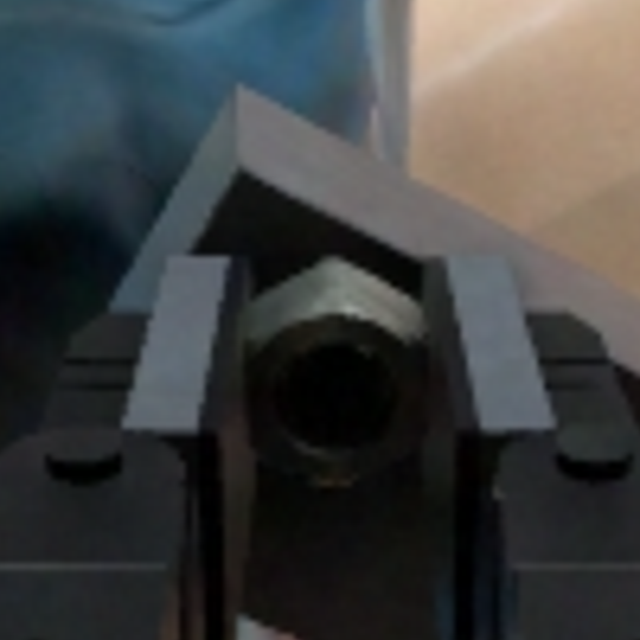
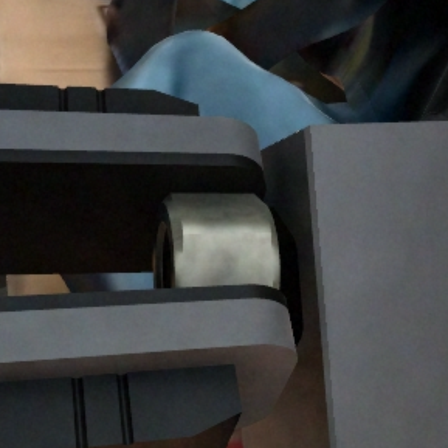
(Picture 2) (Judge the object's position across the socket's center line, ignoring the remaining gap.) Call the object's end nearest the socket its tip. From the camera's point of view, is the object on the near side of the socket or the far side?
The near side.
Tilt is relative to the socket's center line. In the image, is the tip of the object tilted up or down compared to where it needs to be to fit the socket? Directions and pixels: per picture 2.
down
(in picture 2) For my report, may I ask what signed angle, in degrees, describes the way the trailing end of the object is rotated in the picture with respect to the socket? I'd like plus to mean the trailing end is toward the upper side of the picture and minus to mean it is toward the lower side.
+3°
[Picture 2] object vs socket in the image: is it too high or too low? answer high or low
high
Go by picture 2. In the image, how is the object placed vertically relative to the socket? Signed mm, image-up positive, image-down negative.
+2.4 mm
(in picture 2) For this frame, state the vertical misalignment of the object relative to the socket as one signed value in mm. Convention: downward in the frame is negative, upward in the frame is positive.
+2.4 mm
